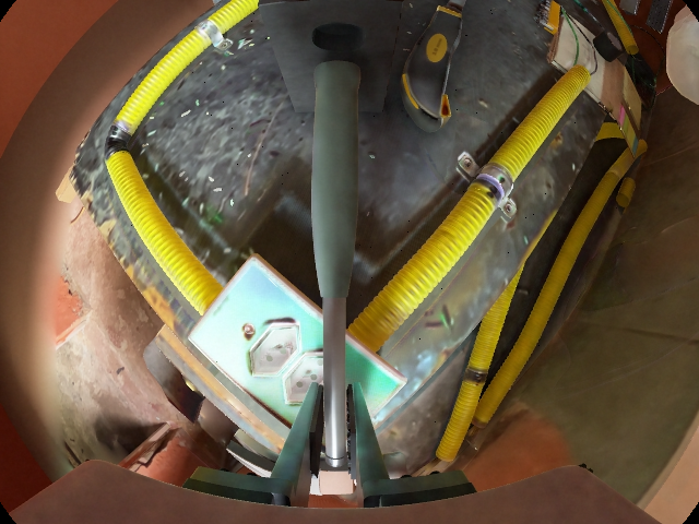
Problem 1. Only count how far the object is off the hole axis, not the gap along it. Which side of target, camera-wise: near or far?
Far.
